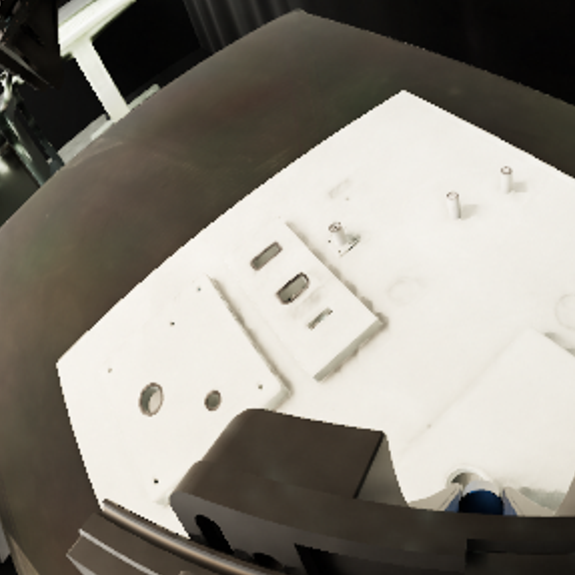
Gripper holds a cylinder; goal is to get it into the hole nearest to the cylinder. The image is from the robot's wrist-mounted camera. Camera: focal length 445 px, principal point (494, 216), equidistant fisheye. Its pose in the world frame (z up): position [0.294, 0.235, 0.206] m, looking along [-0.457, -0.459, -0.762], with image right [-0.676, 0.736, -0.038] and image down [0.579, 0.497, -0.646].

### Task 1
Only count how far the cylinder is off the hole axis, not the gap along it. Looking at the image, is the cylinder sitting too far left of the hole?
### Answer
No

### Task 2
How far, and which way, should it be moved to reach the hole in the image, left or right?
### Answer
7 mm left

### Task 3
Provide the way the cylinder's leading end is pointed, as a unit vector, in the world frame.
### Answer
[-0.09, -0.17, -0.98]
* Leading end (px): (480, 496)

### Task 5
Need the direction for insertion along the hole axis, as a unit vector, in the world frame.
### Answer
[0.00, 0.00, -1.00]
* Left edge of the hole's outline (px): (445, 485)
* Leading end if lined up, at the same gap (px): (463, 484)
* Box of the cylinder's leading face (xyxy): [462, 479, 499, 514]

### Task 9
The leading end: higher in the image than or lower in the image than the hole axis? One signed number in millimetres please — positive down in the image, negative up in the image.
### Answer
5

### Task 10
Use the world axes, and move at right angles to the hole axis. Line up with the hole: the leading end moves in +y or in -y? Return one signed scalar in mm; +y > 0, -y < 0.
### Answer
-9
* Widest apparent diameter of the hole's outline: 39 px
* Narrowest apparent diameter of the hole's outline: 37 px
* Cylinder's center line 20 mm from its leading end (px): (480, 502)
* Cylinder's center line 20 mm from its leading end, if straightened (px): (477, 493)
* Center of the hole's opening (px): (465, 486)

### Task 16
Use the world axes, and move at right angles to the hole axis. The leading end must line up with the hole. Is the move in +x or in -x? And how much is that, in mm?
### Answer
+x, 1 mm
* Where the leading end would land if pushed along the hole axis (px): (482, 498)
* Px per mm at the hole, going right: 2.3

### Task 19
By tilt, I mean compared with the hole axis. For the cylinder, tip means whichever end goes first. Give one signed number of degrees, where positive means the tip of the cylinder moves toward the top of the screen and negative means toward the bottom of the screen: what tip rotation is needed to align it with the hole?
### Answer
-10.4
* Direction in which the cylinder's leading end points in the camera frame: [-0.03, 0.50, 0.87]
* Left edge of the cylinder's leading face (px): (462, 496)
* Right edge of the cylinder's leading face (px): (499, 496)
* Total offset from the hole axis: 9 mm
